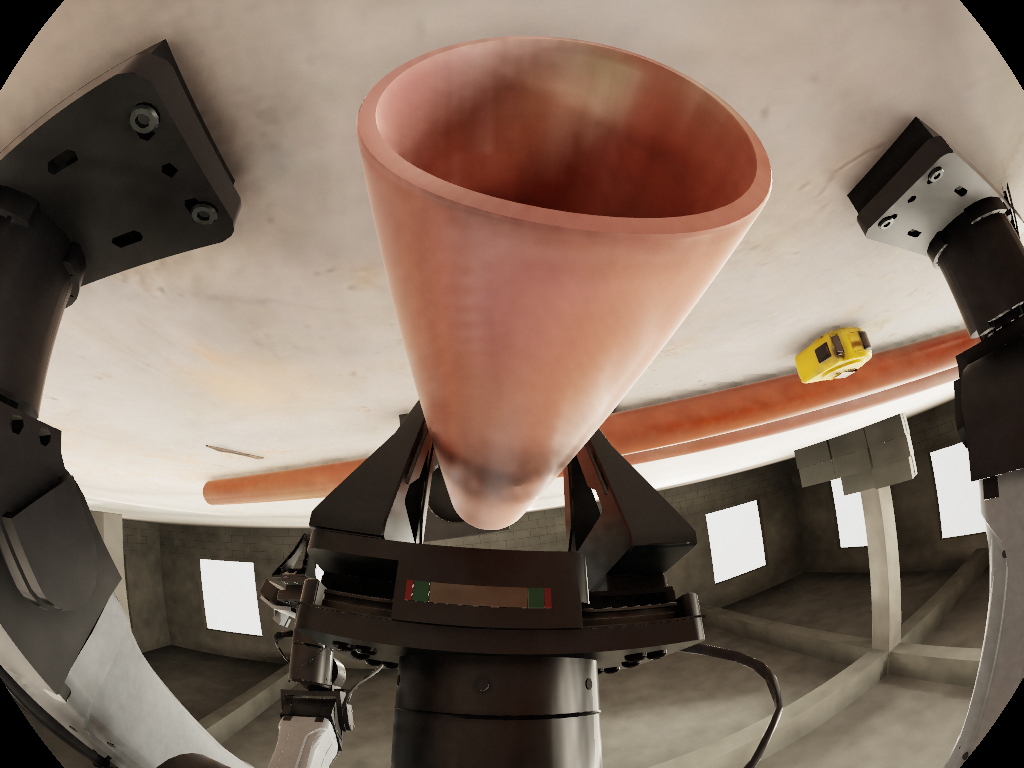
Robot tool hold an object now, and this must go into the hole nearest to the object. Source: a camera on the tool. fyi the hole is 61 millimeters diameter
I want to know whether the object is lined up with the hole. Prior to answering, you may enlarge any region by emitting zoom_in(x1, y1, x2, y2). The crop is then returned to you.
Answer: zoom_in(370, 350, 630, 610)
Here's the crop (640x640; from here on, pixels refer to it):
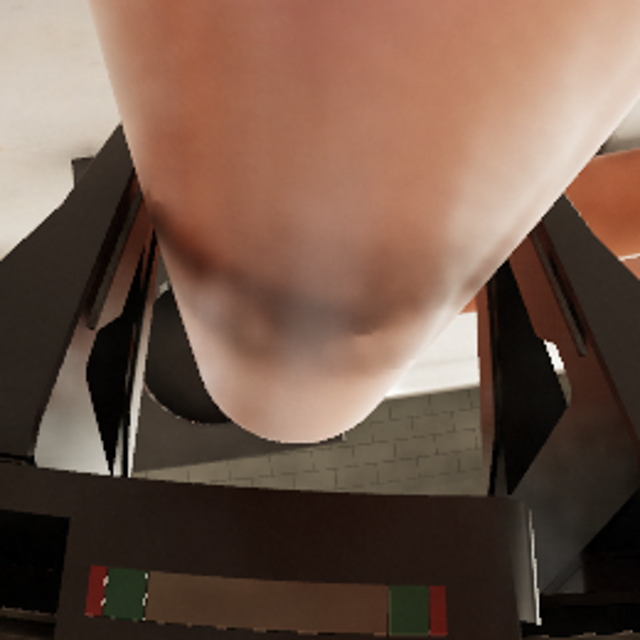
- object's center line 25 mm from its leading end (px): (300, 326)
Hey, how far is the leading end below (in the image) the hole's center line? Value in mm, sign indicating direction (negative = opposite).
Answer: +6.9
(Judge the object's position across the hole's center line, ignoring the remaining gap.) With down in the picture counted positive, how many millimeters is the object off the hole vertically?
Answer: 6.9 mm
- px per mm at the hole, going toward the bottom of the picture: 2.6
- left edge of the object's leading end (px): (196, 341)
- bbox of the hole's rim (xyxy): [131, 269, 288, 424]
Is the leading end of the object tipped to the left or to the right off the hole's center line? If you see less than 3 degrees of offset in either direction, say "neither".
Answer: neither
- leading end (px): (296, 344)
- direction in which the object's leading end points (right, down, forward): [-0.09, 0.43, 0.90]
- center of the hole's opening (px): (209, 346)
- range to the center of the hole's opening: 39.2 cm
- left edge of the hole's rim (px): (131, 343)
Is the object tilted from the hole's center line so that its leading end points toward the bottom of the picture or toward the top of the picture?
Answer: down
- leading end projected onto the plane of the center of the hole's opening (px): (290, 365)
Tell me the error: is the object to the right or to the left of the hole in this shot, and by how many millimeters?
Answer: To the right, 31.4 millimeters
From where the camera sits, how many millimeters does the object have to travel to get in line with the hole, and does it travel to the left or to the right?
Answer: 31.4 mm, to the left
